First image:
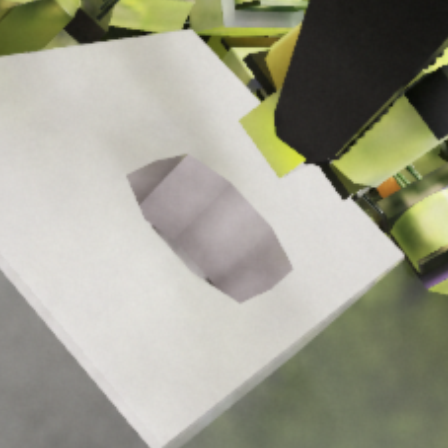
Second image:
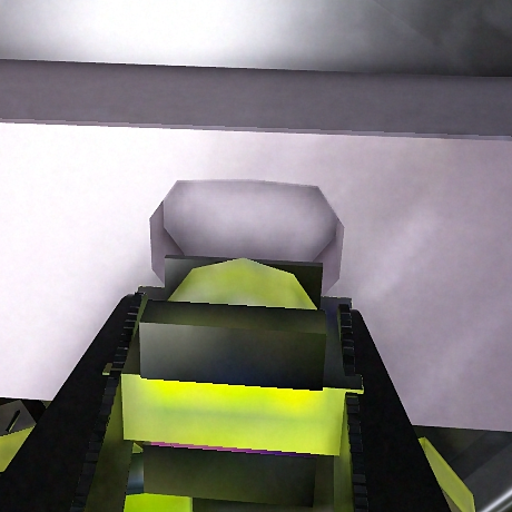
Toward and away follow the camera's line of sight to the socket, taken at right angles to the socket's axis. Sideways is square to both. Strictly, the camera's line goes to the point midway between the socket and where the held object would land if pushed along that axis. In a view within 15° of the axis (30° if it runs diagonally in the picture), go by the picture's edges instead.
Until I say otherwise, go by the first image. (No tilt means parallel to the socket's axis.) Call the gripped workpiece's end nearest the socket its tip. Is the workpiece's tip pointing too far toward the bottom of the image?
No
